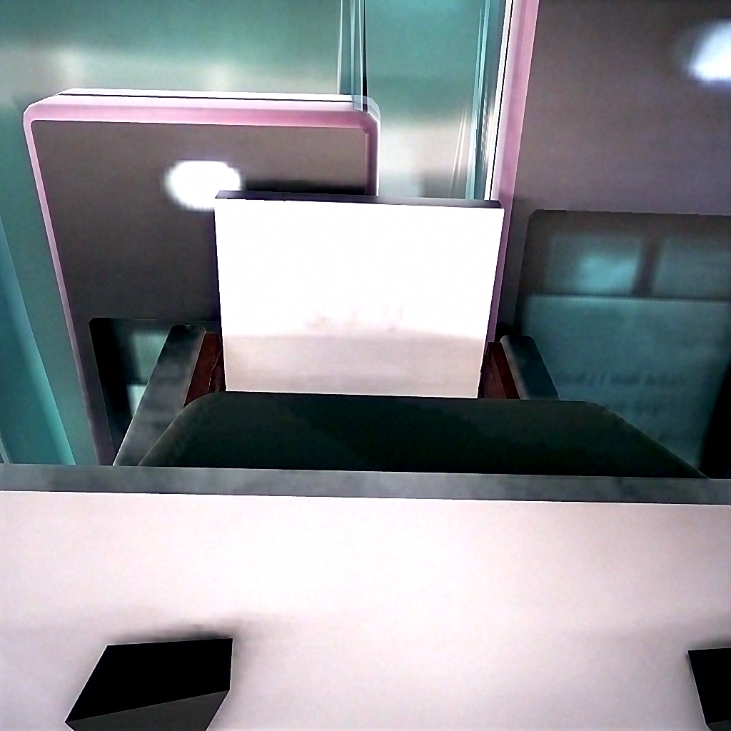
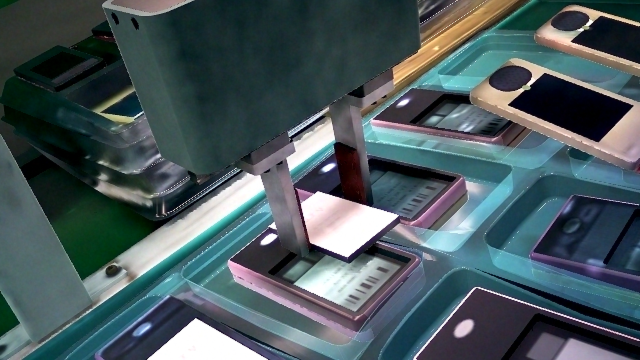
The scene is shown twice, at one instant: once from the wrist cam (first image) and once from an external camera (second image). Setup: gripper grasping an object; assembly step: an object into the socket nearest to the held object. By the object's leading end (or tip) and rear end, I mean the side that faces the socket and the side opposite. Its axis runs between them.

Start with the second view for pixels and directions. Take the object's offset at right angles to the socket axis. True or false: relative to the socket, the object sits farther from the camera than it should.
True
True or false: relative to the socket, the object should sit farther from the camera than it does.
False
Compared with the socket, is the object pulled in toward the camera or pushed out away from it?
Pushed out
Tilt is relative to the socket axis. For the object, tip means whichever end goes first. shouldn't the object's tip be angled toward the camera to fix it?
no
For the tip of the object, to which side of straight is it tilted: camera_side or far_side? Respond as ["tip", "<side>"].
["tip", "camera_side"]
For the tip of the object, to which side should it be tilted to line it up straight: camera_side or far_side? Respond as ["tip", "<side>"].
["tip", "far_side"]
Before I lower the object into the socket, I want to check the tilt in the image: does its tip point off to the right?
No
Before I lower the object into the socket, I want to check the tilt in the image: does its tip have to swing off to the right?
Yes
